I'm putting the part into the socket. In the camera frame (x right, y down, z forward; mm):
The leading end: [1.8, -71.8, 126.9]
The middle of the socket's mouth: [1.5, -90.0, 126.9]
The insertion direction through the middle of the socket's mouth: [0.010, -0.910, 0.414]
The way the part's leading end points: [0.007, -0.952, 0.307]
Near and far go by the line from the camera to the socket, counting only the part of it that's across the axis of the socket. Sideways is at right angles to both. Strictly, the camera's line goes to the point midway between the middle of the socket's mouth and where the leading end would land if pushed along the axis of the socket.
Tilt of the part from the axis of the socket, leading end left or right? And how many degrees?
0°
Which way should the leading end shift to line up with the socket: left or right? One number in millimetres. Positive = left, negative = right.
0.5
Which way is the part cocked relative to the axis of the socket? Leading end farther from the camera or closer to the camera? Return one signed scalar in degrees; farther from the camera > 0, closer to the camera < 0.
-7
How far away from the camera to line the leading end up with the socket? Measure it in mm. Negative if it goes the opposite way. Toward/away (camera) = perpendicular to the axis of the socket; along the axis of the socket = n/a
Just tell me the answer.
-7.5
